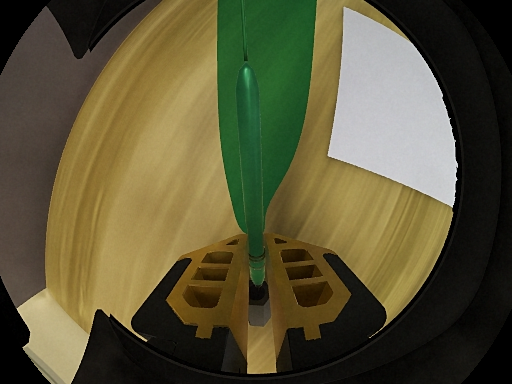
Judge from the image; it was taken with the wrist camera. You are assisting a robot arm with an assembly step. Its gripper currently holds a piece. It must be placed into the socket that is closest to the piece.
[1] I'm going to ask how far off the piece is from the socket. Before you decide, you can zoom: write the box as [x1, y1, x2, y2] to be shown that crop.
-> [220, 250, 320, 350]
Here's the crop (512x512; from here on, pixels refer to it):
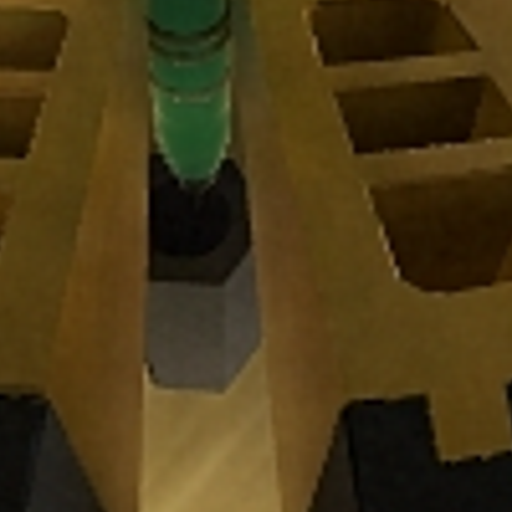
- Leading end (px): [197, 190]
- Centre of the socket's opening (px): [184, 217]
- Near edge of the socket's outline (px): [187, 259]
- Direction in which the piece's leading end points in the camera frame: [0.04, 0.83, 0.56]
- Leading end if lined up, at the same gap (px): [184, 213]
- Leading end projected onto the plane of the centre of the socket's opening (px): [197, 194]
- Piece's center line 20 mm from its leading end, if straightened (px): [192, 111]
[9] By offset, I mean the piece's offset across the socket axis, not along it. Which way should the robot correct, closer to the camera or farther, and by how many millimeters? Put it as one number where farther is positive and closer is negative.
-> -3 mm
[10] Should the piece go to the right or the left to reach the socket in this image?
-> The left
